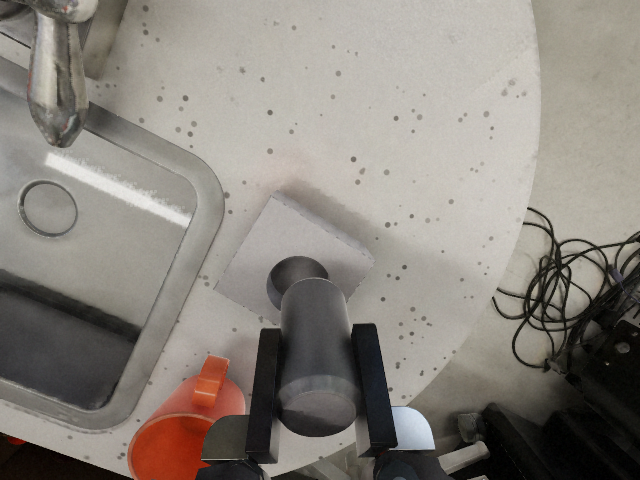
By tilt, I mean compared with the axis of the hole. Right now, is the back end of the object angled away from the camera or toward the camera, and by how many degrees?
Away from the camera, 16 degrees
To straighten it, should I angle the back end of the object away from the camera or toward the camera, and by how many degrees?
Toward the camera, 16 degrees
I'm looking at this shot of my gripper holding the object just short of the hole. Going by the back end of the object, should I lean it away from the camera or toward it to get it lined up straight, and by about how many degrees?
Toward the camera, 16°
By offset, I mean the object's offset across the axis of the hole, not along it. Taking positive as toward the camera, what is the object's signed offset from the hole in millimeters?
-1.7 mm
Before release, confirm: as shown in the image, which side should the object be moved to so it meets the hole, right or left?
Left
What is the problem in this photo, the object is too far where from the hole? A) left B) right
B
